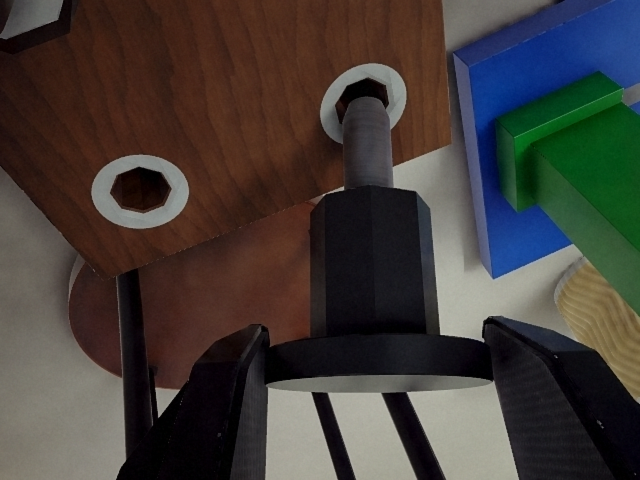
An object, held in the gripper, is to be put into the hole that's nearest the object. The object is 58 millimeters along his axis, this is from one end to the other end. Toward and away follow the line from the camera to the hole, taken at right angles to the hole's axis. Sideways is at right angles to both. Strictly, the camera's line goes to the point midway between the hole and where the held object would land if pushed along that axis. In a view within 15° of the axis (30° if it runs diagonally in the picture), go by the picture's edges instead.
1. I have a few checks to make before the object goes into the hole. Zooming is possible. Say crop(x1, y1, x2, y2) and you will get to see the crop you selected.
crop(230, 0, 510, 280)
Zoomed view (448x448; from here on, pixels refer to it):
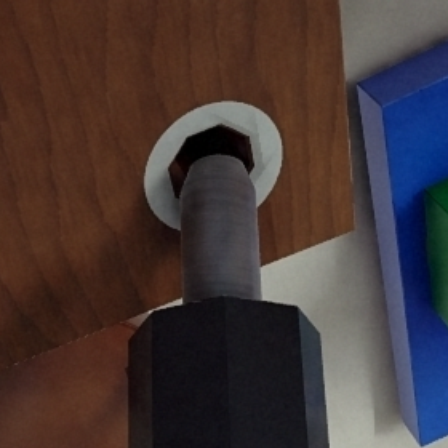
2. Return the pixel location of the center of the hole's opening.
[214, 170]
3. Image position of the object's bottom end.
[216, 168]
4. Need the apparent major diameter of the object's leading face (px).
62
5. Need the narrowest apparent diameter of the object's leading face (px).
35
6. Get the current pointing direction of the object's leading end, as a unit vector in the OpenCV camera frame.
[-0.01, -0.94, 0.33]
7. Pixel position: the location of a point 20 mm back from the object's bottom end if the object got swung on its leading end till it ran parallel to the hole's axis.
[275, 253]
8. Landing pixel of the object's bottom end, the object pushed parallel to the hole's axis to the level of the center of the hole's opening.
[210, 160]
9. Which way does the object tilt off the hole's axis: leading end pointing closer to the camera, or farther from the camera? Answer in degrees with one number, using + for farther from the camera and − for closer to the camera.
-15
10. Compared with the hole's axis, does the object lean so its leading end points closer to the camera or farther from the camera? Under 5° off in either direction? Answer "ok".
closer
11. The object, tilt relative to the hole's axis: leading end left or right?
right
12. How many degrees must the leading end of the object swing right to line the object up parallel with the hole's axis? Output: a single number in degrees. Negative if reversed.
-27
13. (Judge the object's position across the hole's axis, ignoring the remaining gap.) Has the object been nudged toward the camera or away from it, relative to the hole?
Toward it
